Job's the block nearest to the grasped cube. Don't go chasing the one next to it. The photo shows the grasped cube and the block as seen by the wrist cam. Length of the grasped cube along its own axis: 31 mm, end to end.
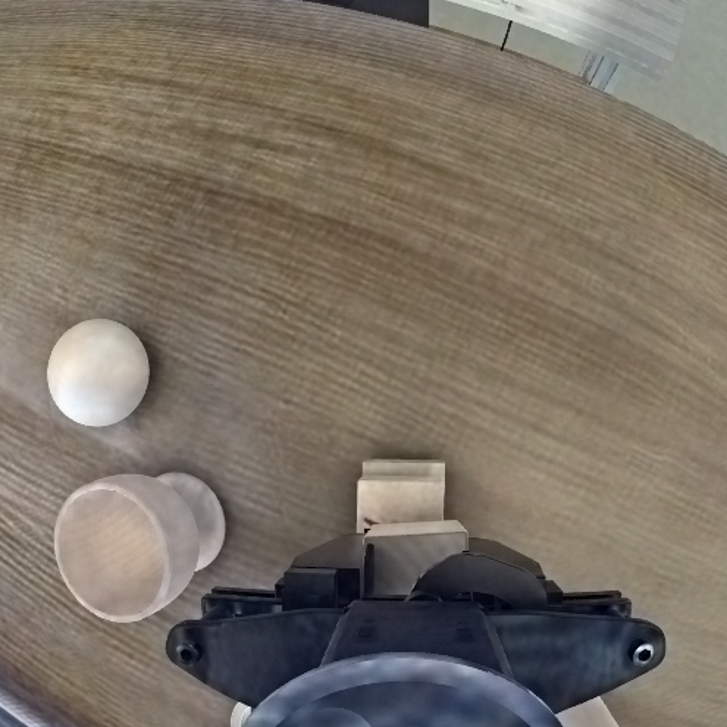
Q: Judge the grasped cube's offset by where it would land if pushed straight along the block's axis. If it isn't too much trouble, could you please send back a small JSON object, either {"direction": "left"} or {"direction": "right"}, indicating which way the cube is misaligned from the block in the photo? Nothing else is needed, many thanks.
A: {"direction": "right"}
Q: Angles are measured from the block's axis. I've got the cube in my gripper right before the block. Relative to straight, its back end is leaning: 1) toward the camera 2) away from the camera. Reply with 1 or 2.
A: 1
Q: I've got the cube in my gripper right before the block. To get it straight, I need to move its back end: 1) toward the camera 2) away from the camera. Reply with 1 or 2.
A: 2
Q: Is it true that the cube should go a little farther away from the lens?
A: Yes
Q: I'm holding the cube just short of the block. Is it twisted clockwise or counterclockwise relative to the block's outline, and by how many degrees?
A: Counterclockwise, 3 degrees.
